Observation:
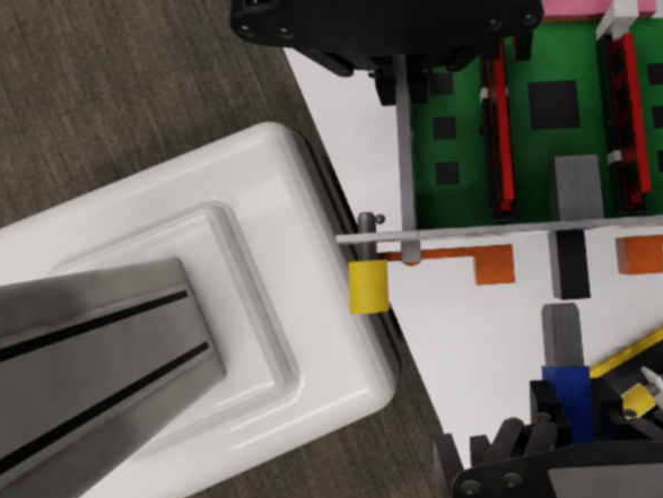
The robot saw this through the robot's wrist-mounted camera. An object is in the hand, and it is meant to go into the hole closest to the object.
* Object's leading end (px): (559, 303)
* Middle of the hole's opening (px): (578, 228)
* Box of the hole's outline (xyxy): [558, 227, 598, 230]
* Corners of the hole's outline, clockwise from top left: (558, 230), (564, 229), (598, 227), (590, 228)
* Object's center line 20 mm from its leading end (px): (563, 357)
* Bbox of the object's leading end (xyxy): [541, 302, 576, 303]
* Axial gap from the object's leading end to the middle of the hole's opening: 28.2 mm
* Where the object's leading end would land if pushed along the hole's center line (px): (553, 230)
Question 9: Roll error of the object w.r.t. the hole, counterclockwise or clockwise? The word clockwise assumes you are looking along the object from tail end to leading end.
Clockwise
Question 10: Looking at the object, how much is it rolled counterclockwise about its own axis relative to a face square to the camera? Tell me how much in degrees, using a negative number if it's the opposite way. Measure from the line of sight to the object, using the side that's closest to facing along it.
-25
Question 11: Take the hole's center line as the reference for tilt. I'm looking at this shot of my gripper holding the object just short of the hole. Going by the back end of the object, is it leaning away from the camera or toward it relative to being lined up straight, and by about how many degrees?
Toward the camera, 6°
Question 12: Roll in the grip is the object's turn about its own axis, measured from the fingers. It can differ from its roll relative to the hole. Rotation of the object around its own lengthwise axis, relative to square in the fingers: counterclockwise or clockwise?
Clockwise
